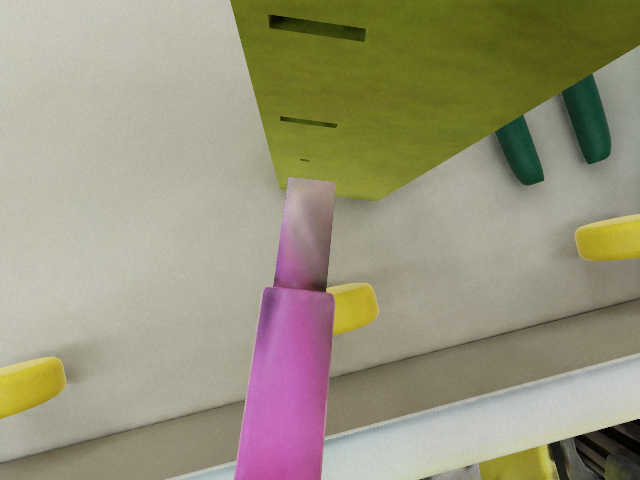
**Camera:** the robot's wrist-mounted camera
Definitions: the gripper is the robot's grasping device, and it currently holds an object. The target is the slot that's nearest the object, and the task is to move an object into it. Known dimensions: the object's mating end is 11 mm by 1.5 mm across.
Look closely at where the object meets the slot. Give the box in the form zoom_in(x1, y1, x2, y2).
zoom_in(150, 20, 490, 360)
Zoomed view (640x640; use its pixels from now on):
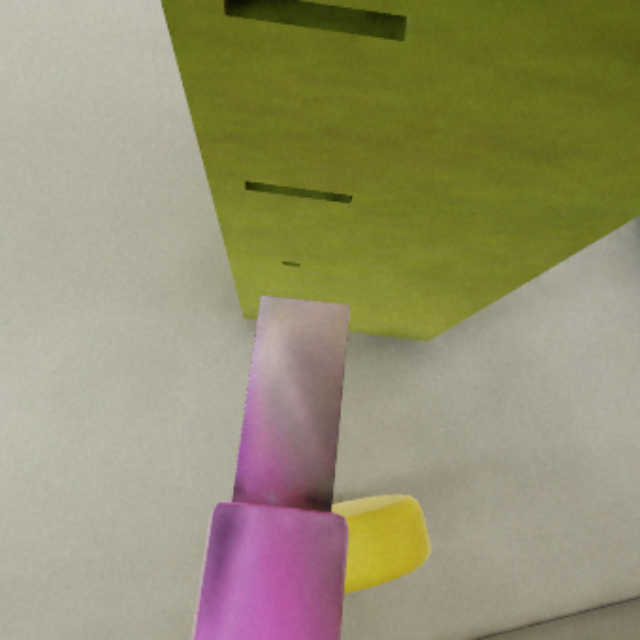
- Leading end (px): x=305, y=302
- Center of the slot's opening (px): x=298, y=192
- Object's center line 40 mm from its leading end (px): x=266, y=637
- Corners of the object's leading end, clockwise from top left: x=260, y=294, x=350, y=304, x=349, y=310, x=260, y=300
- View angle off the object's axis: 60°
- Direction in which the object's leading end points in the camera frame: [0.09, -0.92, 0.38]
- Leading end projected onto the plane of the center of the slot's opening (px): x=317, y=202
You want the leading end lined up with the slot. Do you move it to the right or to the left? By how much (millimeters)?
Left, 2 mm
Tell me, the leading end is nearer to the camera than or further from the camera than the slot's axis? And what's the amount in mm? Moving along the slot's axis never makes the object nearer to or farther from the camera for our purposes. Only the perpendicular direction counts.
Further, 3 mm
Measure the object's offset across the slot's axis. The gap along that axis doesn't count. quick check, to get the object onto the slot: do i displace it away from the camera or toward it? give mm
toward the camera, 3 mm
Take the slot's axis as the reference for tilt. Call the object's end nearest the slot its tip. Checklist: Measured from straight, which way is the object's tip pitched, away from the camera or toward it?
The tip is pitched 21° away from the camera.
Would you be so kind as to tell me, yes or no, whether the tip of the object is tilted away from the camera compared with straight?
Yes
